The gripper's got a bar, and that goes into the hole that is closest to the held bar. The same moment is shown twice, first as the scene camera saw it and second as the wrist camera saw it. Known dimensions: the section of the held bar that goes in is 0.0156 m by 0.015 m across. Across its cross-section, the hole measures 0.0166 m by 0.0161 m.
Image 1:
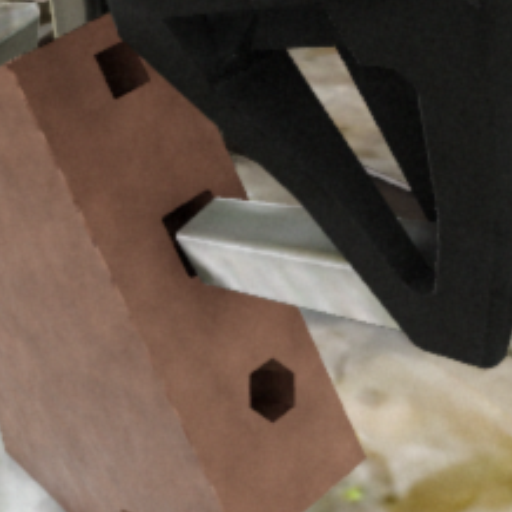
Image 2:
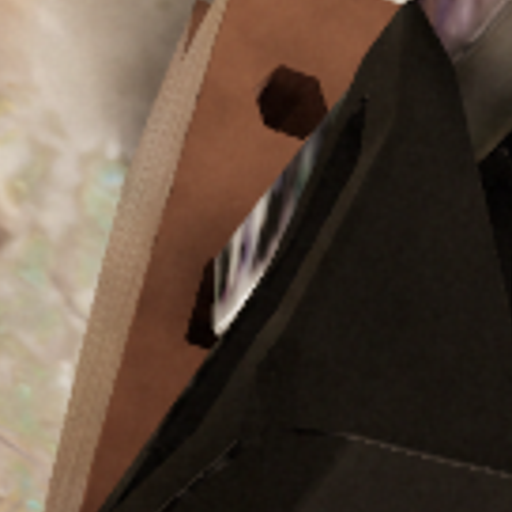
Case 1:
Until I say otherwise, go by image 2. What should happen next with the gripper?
Tilt the bar's back end 4 deg left and 10 deg down in the image, pivoting on its leading end. Roll it 11 deg clockwise, as seen from its back end. Move the bar 1 mm left and 1 mm down in the image. Then slide it straight in.

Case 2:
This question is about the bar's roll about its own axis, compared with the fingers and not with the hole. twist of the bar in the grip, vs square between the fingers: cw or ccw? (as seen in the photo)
ccw

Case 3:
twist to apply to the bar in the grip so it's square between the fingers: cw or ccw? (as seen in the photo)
cw
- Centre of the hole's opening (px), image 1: (199, 233)
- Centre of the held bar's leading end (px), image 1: (207, 240)
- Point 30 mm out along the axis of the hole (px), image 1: (288, 224)
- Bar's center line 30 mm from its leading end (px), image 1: (303, 257)
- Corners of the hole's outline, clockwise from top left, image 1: (160, 218), (209, 187), (237, 248), (189, 280)
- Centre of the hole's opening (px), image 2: (238, 312)
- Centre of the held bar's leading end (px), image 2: (252, 302)
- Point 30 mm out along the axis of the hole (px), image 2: (290, 266)
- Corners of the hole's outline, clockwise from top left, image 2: (207, 255), (290, 283), (270, 369), (184, 342)
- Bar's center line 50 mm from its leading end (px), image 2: (375, 162)
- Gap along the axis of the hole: 3 mm
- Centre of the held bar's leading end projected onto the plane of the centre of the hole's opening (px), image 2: (246, 307)
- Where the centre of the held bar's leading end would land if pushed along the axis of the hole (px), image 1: (198, 240)
